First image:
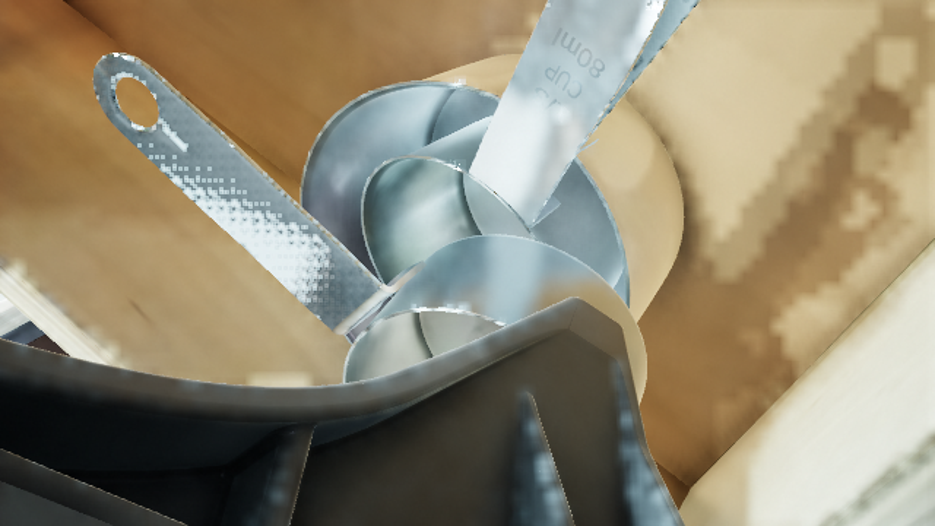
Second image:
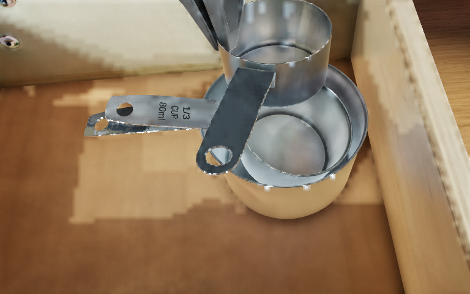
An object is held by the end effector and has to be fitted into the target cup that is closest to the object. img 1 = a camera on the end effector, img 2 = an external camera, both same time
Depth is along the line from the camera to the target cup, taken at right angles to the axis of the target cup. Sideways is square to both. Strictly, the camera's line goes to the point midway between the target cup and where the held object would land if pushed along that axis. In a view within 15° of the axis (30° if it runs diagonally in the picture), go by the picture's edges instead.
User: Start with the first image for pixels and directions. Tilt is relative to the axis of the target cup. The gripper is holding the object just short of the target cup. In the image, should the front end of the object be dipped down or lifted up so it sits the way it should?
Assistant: down

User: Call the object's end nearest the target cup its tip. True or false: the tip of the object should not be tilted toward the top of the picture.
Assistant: True

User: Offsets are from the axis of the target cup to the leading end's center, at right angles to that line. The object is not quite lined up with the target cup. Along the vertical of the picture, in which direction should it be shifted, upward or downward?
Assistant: Upward

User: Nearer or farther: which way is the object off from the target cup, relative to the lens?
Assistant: Nearer

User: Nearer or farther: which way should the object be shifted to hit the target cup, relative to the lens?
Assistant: Farther
